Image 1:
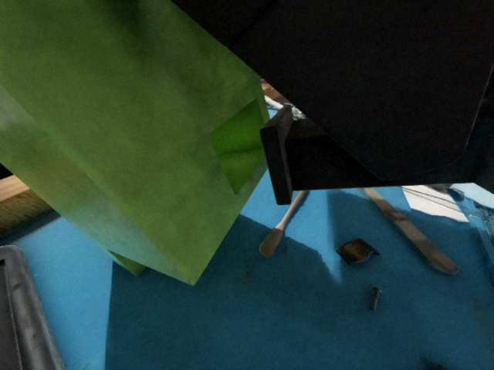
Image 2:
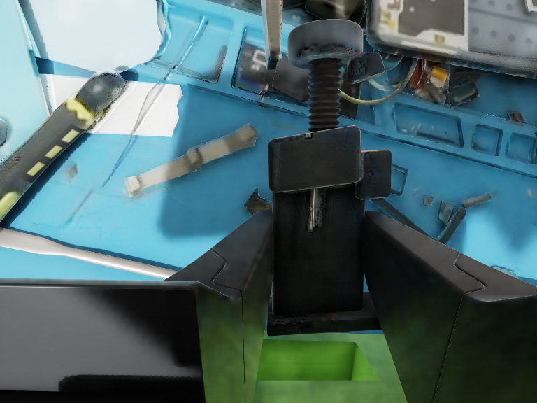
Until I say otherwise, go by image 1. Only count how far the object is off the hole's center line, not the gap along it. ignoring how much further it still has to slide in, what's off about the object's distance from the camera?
it's too close
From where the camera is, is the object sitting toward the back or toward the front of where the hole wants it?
front
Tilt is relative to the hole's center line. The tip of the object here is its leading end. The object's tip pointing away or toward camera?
toward
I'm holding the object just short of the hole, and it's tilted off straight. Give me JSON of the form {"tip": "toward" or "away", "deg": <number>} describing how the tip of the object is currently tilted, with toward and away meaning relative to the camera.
{"tip": "toward", "deg": 8}
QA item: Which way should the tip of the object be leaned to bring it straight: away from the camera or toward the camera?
The tip should be leaned 8° away from the camera.
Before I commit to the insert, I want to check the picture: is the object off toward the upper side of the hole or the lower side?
It's off toward the lower side in the picture.
